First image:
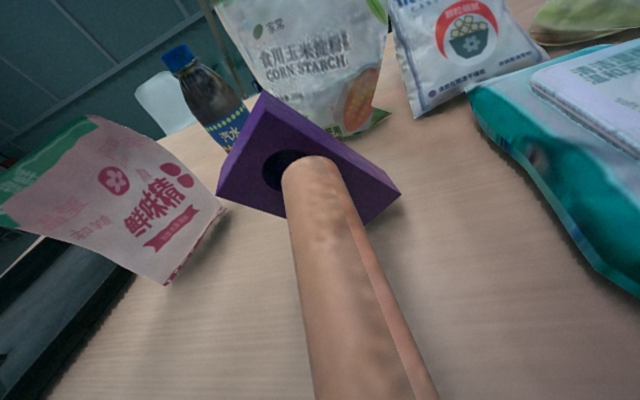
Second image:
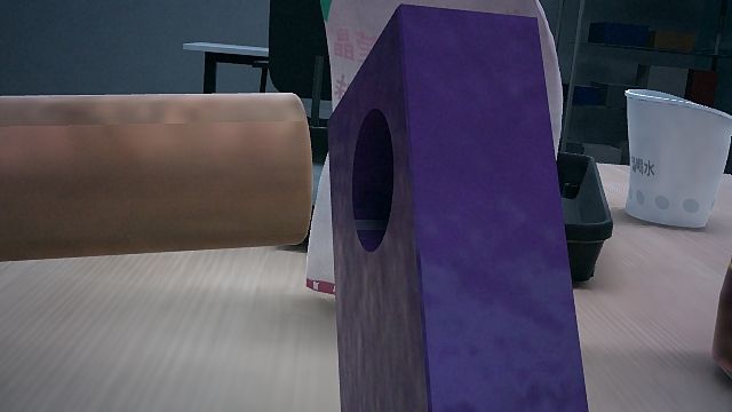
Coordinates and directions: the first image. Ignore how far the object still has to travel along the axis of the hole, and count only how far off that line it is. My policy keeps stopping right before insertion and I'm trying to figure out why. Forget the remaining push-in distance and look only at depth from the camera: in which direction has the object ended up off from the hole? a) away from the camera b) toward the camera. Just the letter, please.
b
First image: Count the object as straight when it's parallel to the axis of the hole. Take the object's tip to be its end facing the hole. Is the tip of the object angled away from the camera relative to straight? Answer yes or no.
no
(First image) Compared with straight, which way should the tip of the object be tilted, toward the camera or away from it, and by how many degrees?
Away from the camera, 4°
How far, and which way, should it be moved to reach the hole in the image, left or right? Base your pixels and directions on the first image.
10.1 mm left
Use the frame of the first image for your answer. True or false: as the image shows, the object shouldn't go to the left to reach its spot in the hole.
False
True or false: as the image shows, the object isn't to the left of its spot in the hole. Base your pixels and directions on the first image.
True
